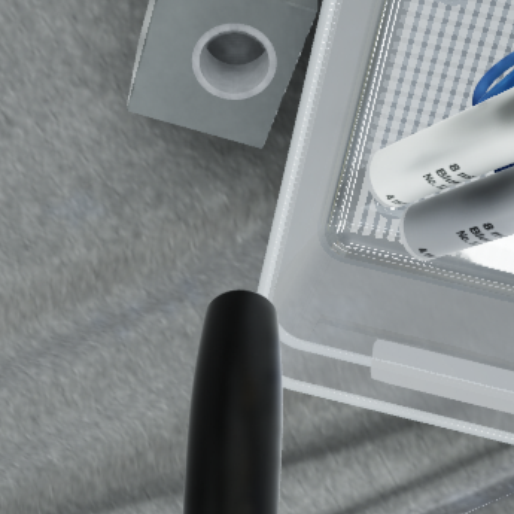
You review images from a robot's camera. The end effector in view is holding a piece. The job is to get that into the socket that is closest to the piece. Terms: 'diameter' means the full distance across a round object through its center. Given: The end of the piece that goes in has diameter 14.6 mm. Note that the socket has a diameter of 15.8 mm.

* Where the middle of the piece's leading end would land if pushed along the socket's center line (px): (255, 60)
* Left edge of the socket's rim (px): (199, 60)
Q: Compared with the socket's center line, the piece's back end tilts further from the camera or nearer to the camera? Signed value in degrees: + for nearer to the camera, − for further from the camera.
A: -0.2
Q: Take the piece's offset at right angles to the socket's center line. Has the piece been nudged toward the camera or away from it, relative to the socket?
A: Toward it
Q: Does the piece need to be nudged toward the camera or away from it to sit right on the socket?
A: Away from it
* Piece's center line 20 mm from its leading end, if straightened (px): (236, 397)
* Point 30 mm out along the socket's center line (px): (227, 144)
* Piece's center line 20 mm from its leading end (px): (236, 397)
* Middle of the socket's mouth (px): (234, 62)
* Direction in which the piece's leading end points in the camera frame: [0.06, -0.79, 0.61]
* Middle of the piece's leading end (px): (241, 312)
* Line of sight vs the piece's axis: 45.2°
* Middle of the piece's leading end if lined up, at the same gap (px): (214, 314)
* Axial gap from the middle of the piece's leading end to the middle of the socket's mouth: 79.6 mm
